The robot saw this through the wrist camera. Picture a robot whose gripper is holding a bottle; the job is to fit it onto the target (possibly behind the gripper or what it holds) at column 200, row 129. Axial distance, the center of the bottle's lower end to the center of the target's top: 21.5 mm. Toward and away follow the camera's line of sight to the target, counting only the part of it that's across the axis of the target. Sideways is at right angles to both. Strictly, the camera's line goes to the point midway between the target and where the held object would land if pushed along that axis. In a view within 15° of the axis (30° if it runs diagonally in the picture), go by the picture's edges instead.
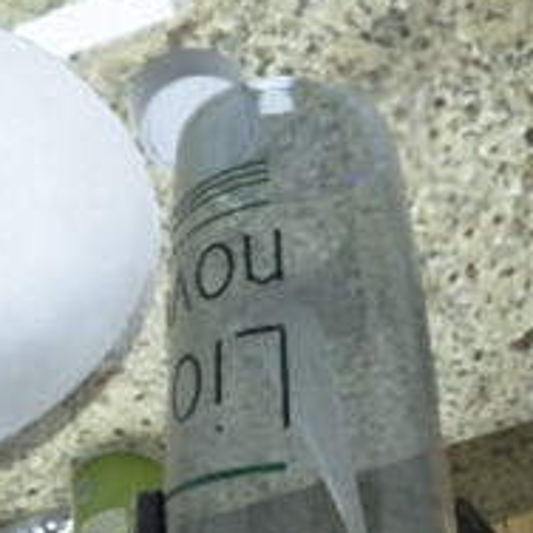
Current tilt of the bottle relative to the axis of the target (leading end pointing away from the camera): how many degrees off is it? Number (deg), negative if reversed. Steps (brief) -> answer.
Leading end at (285, 146)
50 mm back along its center line: (298, 314)
If it were straight, that would be at (340, 249)
The difference has a component of 58.2 px away from the camera
At about 3.66 px/mm, that's 58.2 / 3.66 = 15.9 mm
Its rear end leans asin(15.9 / 50) = 19° that way, so its leading end points toward the camera
Final answer: -19

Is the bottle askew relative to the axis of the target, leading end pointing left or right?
Right

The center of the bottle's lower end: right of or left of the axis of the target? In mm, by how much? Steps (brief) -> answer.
Leading end at (285, 146), target at (200, 129)
Gap along the axis ≈ 21.5 mm
Pushed straight on, it lands at (267, 115)
Its miss has a component of 66.0 px right
Scale that way ≈ 3.63 px/mm
Offset = 66.0 / 3.63 = 18.2 mm
Final answer: Right, 18.2 mm

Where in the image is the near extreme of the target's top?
(174, 80)

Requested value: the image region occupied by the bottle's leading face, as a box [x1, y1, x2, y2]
[177, 71, 392, 209]

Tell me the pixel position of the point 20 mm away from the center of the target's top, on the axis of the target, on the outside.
(212, 159)

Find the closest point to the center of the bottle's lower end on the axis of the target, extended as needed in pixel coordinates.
(213, 161)

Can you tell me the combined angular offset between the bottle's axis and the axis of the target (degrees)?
25°
